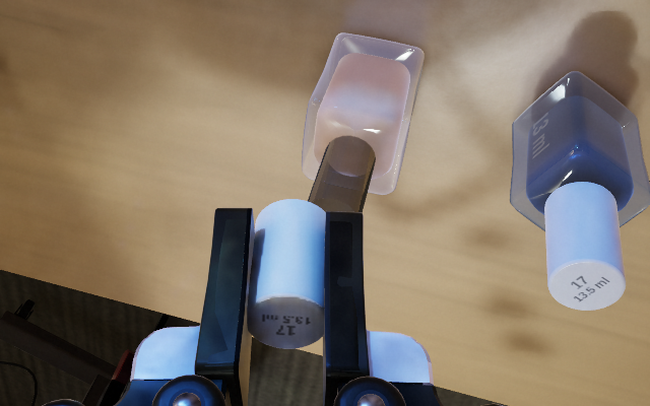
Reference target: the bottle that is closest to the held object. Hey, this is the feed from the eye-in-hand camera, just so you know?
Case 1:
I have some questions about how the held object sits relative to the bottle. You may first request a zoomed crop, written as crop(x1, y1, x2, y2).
crop(140, 140, 390, 390)
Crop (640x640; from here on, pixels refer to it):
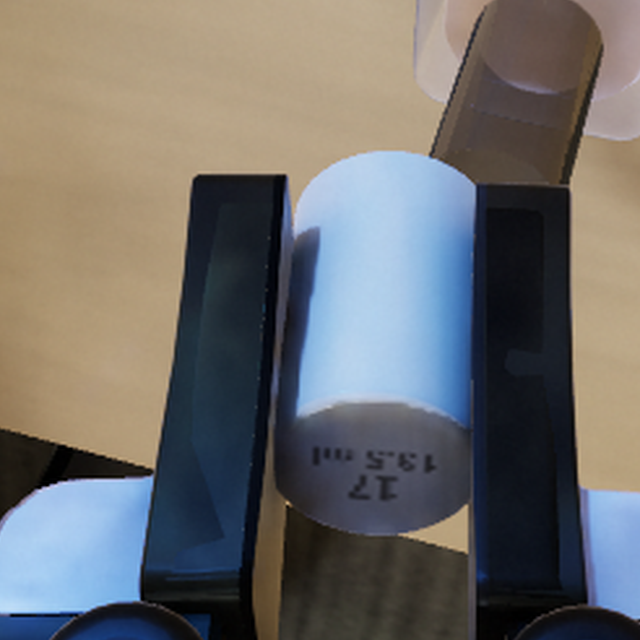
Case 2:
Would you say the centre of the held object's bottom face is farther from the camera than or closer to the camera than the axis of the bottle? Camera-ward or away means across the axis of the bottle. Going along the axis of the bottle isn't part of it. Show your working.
Leading end at [394, 225], bottle at [489, 204]
Gap along the axis ≈ 8.1 mm
Pushed straight on, it lands at [415, 166]
Its miss has a component of 13.3 px closer to the camera
Scale that way ≈ 8.14 px/mm
Offset = 13.3 / 8.14 = 1.6 mm
Answer: Closer
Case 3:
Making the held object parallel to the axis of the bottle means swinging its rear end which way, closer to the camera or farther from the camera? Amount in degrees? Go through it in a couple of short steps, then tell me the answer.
If it were straight, the held object would be seen about 45° from end-on
It's seen about 42° from end-on
Its rear end leans 45 - 42 = 3° closer to the camera, so its leading end points farther from the camera
Answer: Farther, 3°
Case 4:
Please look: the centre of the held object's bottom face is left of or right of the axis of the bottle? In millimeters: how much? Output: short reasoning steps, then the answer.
Leading end at [394, 225], bottle at [489, 204]
Gap along the axis ≈ 8.1 mm
Pushed straight on, it lands at [415, 166]
Its miss has a component of 82.0 px left
Scale that way ≈ 11.1 px/mm
Offset = 82.0 / 11.1 = 7.4 mm
Answer: Left, 7.4 mm
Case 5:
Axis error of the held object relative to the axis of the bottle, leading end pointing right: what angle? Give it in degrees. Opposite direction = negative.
-10
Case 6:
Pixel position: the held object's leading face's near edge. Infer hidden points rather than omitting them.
[416, 152]
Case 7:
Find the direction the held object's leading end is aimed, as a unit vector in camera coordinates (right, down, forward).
[0.02, -0.65, 0.76]
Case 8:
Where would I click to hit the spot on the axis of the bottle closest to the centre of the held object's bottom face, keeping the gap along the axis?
[470, 265]
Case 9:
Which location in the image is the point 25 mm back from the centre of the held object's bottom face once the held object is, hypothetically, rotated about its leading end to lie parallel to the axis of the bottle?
[316, 440]
